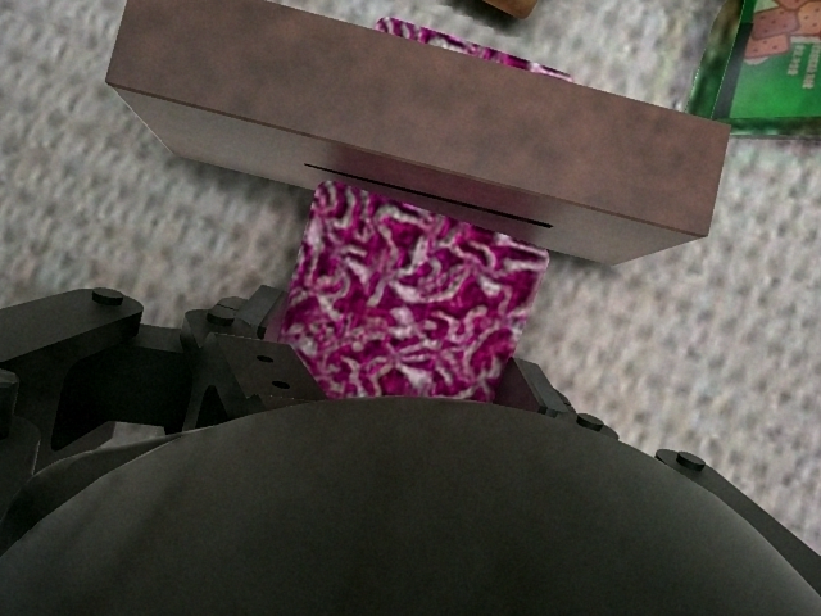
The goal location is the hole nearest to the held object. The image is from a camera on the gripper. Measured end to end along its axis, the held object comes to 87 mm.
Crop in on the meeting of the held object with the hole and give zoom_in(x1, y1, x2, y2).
zoom_in(250, 60, 680, 490)
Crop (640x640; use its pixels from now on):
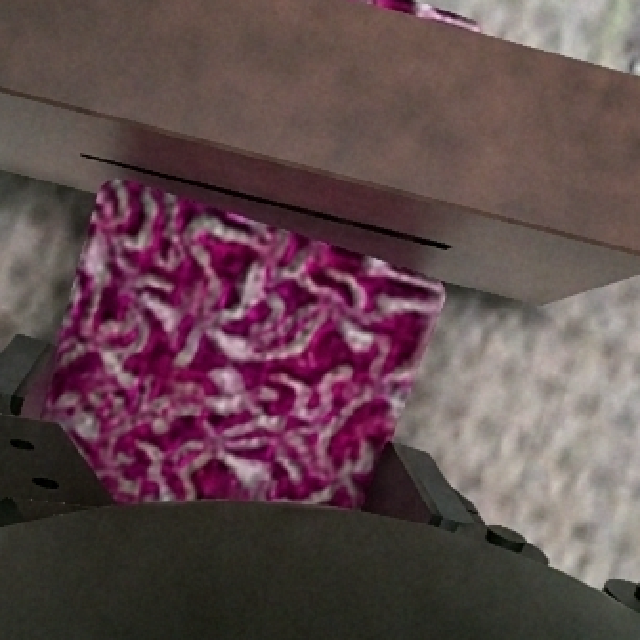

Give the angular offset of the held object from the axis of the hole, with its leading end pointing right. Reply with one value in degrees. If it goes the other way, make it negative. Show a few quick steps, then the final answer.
Leading end at (279,228)
30 mm back along its center line: (222,405)
If it were straight, that would be at (234,415)
The difference has a component of 14.2 px left
At about 6.33 px/mm, that's 14.2 / 6.33 = 2.2 mm
Its back end leans asin(2.2 / 30) = 4° that way, so its leading end points right
Final answer: 4

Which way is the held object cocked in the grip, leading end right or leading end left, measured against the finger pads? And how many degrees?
0°

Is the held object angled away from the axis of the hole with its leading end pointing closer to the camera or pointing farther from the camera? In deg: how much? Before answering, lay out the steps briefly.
If it were straight, the held object would be seen about 78° from end-on
It's seen about 95° from end-on
Its back end leans 95 - 78 = 17° farther from the camera, so its leading end points closer to the camera
Final answer: 17° closer
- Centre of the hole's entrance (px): (267,201)
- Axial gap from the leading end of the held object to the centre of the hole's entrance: 3.7 mm
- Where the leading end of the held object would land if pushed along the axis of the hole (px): (284,205)
